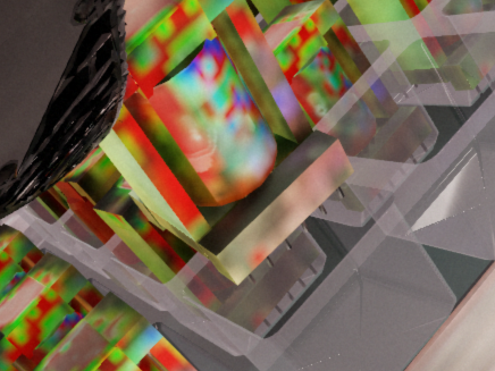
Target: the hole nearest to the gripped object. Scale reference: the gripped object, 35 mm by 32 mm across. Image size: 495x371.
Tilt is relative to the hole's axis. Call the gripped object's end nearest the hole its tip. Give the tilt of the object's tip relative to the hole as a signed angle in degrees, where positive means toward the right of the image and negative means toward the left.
-5°
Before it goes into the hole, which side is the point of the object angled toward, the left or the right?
It's angled toward the left.
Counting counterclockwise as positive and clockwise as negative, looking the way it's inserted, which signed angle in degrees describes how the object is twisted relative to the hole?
-4°
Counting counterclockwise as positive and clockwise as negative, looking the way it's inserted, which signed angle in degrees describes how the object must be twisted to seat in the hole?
4°
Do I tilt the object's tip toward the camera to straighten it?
Yes.
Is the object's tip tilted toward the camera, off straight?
No.
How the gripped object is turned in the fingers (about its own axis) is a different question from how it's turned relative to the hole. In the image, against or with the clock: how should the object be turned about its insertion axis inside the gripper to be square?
against the clock
